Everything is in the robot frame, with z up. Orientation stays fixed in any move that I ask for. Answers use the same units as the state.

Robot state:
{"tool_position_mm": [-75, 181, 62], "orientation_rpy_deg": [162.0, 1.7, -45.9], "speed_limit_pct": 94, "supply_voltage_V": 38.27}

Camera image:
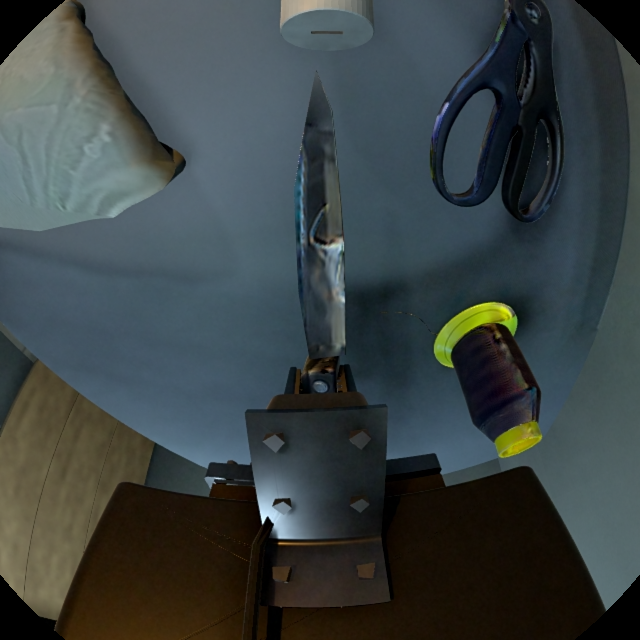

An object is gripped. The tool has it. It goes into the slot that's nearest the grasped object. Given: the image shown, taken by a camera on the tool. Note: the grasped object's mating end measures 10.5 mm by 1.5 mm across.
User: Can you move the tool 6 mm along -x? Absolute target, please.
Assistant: [-81, 181, 62]
